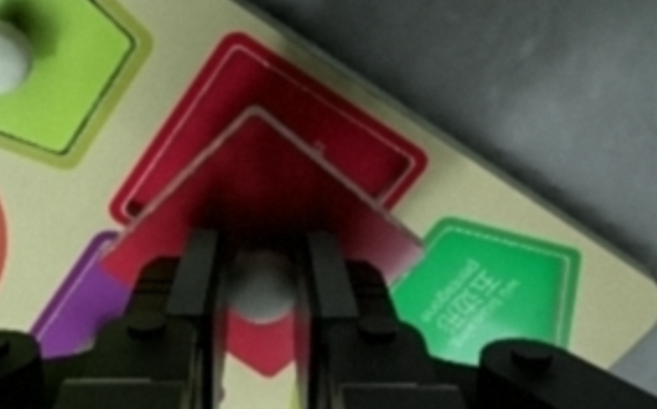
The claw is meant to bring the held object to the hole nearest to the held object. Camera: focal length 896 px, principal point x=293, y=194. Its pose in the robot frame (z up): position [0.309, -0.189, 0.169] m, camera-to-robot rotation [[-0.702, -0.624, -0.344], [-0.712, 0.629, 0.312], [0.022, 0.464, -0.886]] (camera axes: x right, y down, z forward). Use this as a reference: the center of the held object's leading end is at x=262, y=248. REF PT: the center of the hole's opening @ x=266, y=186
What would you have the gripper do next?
Swing the held object's tail end 5.4° nearer to the camera, pivoting on its leading end. Roll it 8.5° anticlockwise, as seen from its tail end. Shift the held object 0.6 mm to the right. Then slide it straight in.

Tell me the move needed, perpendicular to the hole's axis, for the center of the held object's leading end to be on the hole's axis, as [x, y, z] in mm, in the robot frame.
[-0.2, -0.7, 0.0]

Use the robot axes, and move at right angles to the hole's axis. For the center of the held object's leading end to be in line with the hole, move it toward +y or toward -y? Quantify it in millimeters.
0.7 mm -y

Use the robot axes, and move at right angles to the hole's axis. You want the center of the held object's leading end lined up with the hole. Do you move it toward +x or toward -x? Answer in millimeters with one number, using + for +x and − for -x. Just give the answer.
-0.2

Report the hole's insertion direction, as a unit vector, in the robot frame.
[0.00, 0.00, -1.00]
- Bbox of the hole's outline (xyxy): [120, 44, 415, 308]
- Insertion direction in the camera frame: [-0.02, -0.46, 0.89]
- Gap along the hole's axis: 24.1 mm
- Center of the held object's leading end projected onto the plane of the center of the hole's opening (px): x=263, y=187
